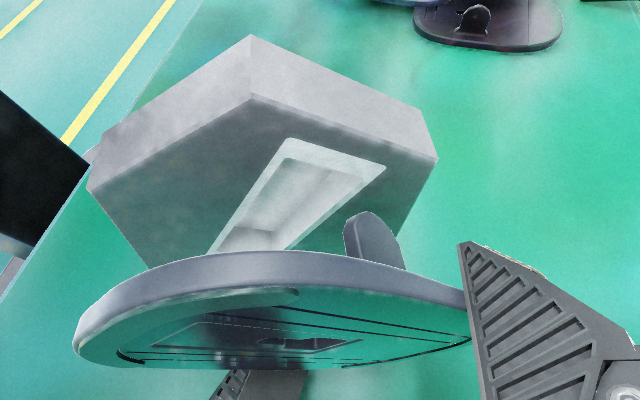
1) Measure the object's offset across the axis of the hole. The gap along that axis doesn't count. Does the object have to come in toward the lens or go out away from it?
out
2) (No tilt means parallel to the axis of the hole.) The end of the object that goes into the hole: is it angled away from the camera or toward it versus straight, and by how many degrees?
Away from the camera, 3.8°
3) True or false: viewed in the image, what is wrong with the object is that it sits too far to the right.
True
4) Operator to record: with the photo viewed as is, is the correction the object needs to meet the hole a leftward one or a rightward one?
Leftward
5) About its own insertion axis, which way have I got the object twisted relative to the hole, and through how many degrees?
Clockwise, through 15.5 degrees.
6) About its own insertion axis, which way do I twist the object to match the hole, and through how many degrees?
Counterclockwise, through 15.5 degrees.
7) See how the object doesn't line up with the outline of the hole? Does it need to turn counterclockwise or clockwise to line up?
counterclockwise
